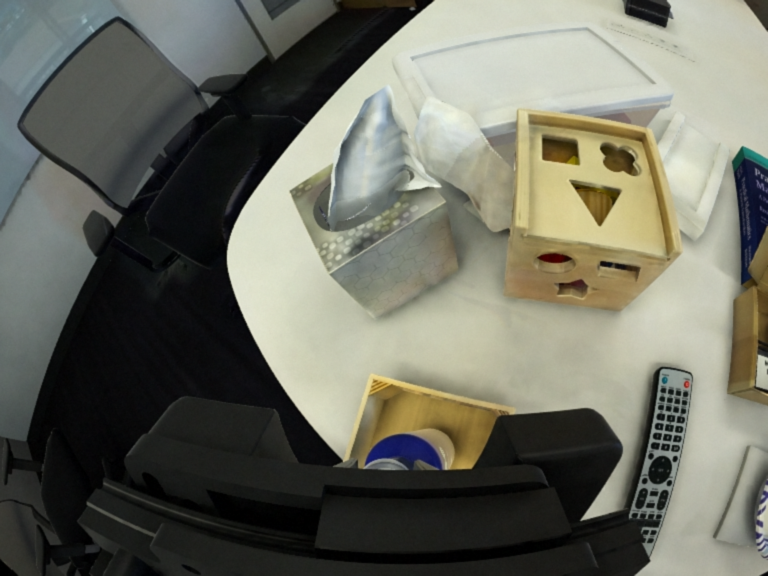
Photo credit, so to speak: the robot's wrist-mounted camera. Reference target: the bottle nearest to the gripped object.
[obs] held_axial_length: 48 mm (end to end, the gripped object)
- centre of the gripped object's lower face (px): (385, 485)
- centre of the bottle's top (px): (393, 478)
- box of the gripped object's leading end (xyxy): [357, 458, 413, 511]
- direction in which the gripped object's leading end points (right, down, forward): [0.00, 0.40, 0.92]
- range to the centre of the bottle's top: 19.8 cm
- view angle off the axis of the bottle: 16°
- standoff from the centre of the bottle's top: 18 mm
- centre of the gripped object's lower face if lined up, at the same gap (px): (385, 484)
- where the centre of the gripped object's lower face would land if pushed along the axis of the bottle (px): (393, 479)
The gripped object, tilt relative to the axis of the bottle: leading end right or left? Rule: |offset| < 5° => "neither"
left
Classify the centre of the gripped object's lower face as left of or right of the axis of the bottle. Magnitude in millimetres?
0 mm
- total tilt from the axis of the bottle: 15°
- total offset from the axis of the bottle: 1 mm
